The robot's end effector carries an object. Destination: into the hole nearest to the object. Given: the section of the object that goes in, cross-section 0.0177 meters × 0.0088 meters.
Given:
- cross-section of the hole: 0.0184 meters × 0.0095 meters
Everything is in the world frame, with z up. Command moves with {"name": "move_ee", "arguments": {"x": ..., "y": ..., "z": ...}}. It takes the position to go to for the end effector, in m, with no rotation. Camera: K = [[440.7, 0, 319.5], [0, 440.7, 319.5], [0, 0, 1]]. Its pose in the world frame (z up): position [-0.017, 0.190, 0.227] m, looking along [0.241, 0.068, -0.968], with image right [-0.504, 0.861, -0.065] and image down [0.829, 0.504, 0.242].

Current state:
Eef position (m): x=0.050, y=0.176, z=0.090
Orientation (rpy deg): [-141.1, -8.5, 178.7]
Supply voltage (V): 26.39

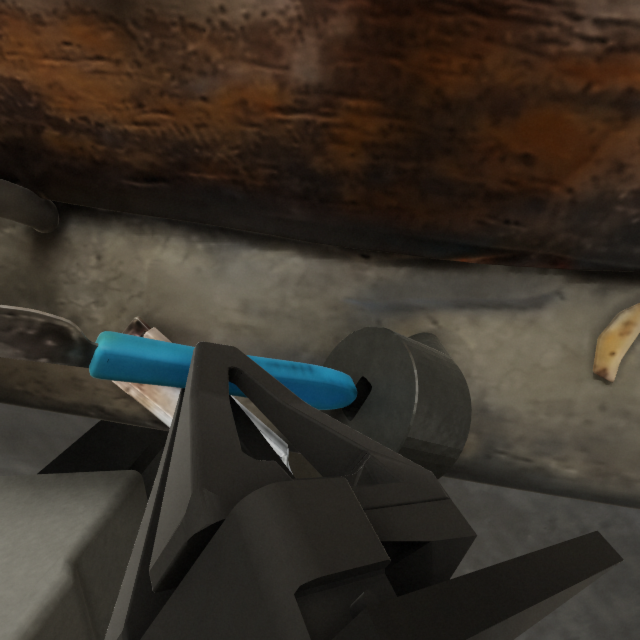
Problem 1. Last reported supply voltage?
26.39 V
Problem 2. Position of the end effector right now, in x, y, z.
x=0.050, y=0.176, z=0.090
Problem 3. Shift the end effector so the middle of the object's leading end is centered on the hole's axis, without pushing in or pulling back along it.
{"name": "move_ee", "arguments": {"x": 0.051, "y": 0.177, "z": 0.092}}
